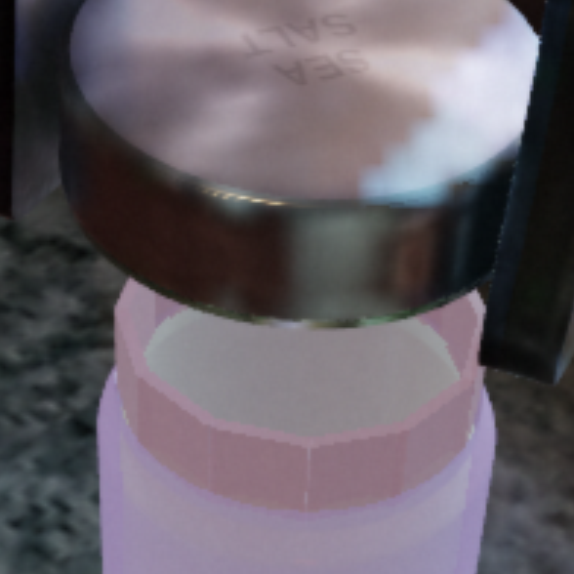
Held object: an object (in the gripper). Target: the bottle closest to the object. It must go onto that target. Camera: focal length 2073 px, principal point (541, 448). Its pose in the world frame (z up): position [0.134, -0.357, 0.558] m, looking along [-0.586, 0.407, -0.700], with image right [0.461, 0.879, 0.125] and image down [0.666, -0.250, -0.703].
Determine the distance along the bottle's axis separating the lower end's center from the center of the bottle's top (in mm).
21.4 mm

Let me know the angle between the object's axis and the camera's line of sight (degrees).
52°

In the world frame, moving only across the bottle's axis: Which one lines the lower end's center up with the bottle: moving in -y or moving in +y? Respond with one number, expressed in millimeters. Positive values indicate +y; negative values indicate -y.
2.9

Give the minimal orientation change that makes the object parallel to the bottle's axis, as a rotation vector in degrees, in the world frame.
[0, 0, 0]

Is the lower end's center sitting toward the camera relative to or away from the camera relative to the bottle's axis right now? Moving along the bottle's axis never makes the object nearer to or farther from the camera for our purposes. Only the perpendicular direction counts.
toward

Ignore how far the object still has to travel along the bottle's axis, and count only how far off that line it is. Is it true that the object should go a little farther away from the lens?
Yes

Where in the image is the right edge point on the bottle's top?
(490, 325)

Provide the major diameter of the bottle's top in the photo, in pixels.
371 px

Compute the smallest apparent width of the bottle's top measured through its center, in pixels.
244 px

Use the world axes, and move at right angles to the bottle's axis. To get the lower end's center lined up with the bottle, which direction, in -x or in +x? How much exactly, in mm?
-x, 3.6 mm

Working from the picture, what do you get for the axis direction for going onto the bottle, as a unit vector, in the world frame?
[0.00, 0.00, -1.00]

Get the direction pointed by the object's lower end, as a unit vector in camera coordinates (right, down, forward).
[-0.13, 0.70, 0.70]

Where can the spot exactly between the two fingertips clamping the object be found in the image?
(282, 271)

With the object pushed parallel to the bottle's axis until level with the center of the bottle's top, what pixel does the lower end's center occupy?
(293, 342)

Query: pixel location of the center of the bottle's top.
(306, 313)

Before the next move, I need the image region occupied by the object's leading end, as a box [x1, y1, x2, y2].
[62, 40, 536, 332]

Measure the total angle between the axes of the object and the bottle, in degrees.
0°
